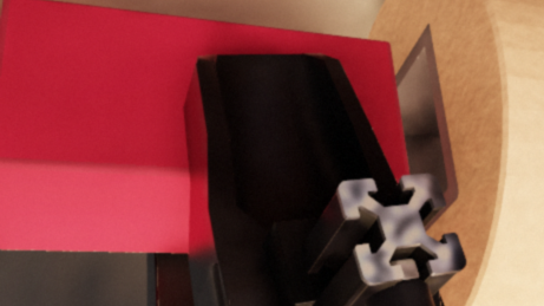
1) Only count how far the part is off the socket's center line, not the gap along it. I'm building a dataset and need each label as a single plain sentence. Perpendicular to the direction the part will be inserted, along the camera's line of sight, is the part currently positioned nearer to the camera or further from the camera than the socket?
It is positioned nearer to the camera.
